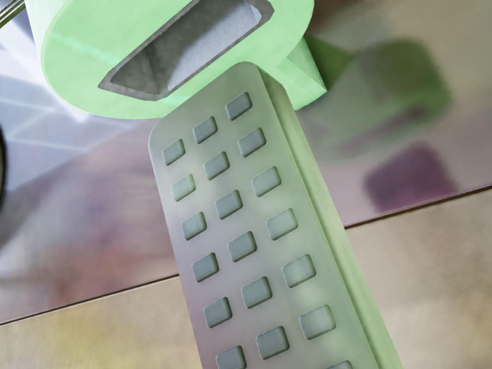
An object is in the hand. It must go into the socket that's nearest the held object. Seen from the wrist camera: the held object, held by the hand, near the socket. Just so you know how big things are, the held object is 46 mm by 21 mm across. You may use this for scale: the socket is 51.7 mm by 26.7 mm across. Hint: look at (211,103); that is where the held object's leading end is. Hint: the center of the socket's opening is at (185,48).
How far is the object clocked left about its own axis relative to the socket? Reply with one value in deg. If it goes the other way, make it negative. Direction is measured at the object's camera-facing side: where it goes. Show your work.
Across its leading end, its midline runs from (168,135) to (259,68)
Matched to the socket, that would run from (171,136) to (256,67)
So it's rolled about 4° right
=> -4
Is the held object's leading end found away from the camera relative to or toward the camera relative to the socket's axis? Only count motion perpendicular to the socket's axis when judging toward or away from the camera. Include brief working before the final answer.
Leading end at (211,103), socket at (185,48)
Gap along the axis ≈ 19.9 mm
Pushed straight in, it lands at (193,53)
Its miss has a component of 6.9 px away from the camera
Scale that way ≈ 1.68 px/mm
Offset = 6.9 / 1.68 = 4.1 mm
=> Away
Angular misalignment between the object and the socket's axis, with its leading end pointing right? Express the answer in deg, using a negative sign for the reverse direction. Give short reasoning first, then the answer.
Leading end at (211,103)
50 mm back along its center line: (257,239)
If it were straight, that would be at (262,246)
The difference has a component of 3.1 px left
At about 3.45 px/mm, that's 3.1 / 3.45 = 0.9 mm
Its rear end leans asin(0.9 / 50) = 1° that way, so its leading end points right
=> 1
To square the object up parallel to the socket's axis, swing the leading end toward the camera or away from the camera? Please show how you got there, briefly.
If it were straight, the object would be seen about 63° from end-on
It's seen about 53° from end-on
Its rear end leans 63 - 53 = 10° toward the camera, so its leading end points away from the camera
=> Toward
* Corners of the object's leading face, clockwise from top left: (149,126), (242,55), (274,81), (186,143)
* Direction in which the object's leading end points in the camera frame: [-0.29, -0.84, 0.46]
